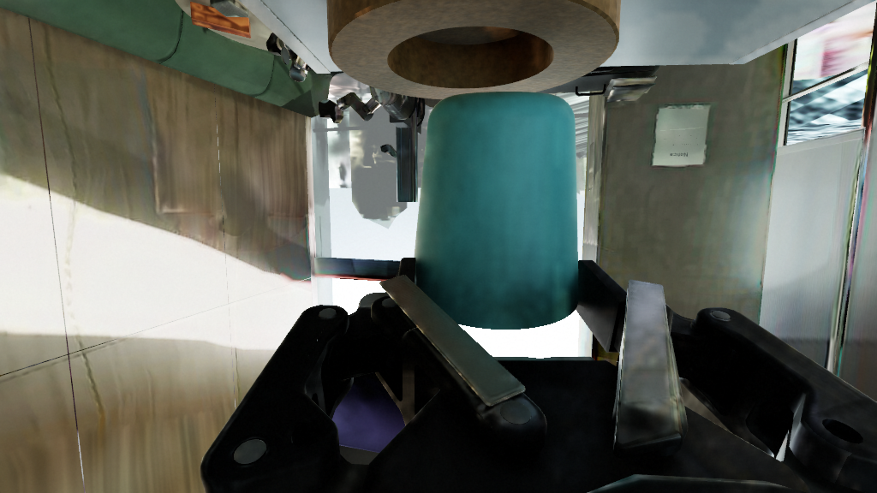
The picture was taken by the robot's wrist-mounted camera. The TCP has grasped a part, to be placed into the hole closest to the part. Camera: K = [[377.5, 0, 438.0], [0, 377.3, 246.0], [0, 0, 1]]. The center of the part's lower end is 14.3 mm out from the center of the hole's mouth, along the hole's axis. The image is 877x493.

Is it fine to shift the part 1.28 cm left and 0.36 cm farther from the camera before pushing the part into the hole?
No. Swing the part's rear end 10 degrees closer to the camera, pivoting on its leading end. Then make that move, and guide it straight in.
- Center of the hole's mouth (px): (469, 64)
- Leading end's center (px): (500, 96)
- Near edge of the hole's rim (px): (465, 26)
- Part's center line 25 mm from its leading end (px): (497, 160)
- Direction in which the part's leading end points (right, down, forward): [0.00, -0.96, -0.28]
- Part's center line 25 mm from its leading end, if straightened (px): (499, 159)
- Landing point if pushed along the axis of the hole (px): (501, 59)
